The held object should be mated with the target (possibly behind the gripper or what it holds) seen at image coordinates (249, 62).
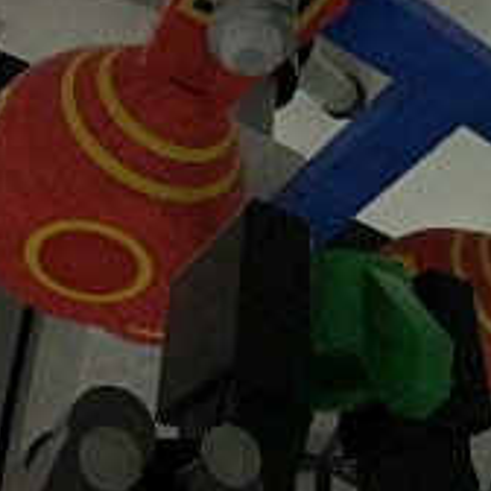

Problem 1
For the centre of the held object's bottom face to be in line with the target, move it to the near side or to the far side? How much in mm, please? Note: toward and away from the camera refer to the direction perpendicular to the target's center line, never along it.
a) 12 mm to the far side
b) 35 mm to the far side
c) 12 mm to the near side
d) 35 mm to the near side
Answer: c
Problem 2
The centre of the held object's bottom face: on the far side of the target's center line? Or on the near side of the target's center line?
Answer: Far side
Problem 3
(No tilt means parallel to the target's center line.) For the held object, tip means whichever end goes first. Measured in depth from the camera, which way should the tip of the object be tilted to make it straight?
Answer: Away from the camera
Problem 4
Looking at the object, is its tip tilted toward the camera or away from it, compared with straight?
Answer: toward
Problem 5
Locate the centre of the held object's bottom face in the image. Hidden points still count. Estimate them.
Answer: [331, 290]
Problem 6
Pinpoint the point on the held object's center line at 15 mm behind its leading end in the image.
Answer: [335, 418]
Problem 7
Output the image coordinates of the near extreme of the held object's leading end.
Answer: [337, 246]
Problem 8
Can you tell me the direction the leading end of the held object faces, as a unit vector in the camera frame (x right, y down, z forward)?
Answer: [-0.01, -0.87, 0.50]
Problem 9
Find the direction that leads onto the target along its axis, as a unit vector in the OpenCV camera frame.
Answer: [0.00, -0.83, 0.56]
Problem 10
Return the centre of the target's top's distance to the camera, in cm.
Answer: 9.3 cm
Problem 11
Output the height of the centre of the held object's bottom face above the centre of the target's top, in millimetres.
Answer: 25 mm
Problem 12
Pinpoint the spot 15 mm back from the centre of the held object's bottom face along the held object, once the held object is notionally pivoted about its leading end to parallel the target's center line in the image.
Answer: [333, 414]
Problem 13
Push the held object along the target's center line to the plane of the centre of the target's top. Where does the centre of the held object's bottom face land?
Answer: [328, 133]
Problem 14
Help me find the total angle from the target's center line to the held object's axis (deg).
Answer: 4°
